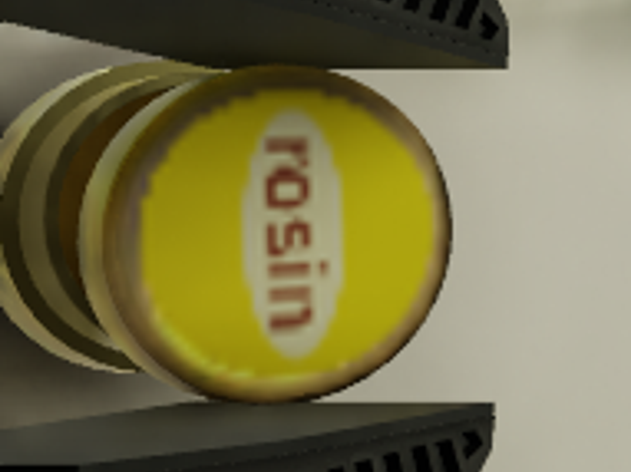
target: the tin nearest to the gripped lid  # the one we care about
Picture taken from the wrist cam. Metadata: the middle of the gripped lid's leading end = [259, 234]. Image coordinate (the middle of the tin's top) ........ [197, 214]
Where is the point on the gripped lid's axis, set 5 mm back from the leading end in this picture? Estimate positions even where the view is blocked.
[279, 233]

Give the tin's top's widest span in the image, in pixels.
296

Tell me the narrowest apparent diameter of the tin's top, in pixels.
281

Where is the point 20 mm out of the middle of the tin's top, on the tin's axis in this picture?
[290, 207]

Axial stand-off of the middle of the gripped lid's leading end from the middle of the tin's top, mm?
13.0 mm

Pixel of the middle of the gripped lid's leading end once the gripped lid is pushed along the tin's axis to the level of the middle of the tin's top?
[200, 237]

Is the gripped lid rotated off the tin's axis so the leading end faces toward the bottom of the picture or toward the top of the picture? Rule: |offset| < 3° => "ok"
ok

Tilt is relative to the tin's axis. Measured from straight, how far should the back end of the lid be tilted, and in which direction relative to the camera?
4°, away from the camera

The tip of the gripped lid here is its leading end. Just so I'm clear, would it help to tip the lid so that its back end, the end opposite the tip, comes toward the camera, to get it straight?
No

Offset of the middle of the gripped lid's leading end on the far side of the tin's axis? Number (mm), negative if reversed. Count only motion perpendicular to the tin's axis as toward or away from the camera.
0.2
